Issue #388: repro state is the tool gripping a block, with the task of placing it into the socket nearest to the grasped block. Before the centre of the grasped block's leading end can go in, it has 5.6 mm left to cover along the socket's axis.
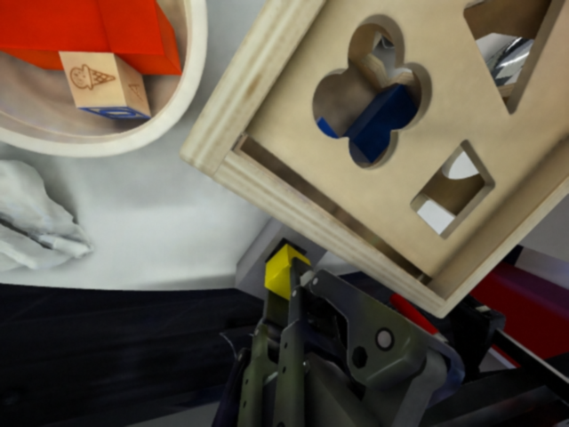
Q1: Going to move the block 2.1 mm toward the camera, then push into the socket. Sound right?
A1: No. Swing the block's rear end 10° right, pivoting on its leading end. Twist it 4° counterclockwise, as seen from its rear end. Then make that move, and slide it straight in.
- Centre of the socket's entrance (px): (286, 256)
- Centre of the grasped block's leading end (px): (287, 261)
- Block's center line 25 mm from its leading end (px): (289, 280)
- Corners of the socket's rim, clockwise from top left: (283, 237), (307, 251), (289, 274), (264, 262)
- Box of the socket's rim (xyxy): [264, 237, 307, 274]
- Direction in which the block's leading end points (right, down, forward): [-0.04, -0.38, 0.92]
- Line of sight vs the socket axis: 35°
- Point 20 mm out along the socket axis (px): (291, 268)
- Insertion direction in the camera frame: [-0.20, -0.33, 0.92]
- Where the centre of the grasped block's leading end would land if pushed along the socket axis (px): (286, 258)
